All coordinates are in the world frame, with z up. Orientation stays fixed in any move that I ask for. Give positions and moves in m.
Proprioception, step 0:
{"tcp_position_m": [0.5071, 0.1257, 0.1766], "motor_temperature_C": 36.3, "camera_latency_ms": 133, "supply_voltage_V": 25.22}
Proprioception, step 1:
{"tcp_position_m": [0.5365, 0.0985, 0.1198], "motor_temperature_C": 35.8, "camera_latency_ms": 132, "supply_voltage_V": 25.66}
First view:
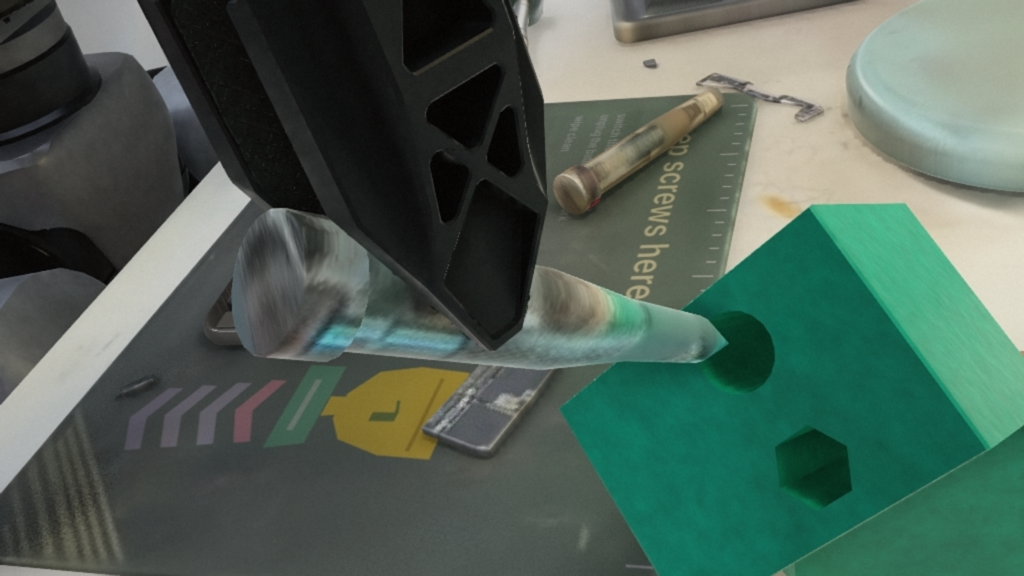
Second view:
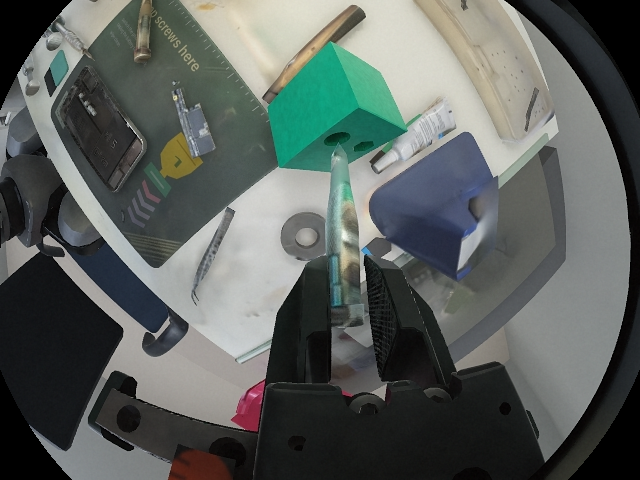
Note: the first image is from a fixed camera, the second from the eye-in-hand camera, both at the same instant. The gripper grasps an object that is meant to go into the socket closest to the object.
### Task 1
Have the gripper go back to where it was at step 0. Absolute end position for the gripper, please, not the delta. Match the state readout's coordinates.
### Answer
[0.5071, 0.1257, 0.1766]
